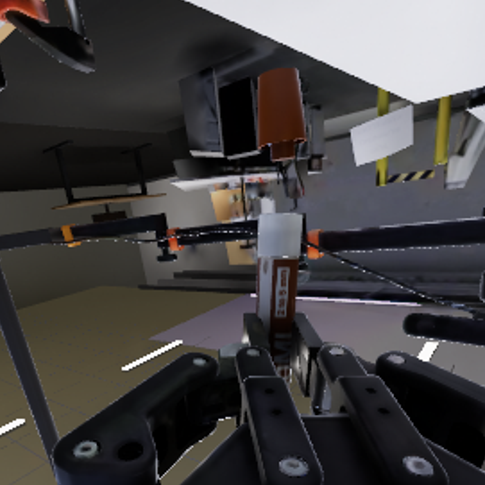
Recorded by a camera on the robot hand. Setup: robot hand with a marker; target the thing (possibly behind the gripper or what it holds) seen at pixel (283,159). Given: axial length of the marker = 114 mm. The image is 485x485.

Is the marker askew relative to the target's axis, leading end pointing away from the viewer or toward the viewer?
away
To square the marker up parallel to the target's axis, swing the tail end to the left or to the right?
right
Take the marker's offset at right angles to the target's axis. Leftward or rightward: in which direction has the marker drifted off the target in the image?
Leftward
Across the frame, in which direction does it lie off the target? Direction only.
left
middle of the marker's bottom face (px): (280, 214)
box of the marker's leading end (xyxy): [258, 213, 302, 215]
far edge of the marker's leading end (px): (280, 215)
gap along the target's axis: 20.1 mm
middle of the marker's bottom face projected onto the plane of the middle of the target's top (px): (276, 160)
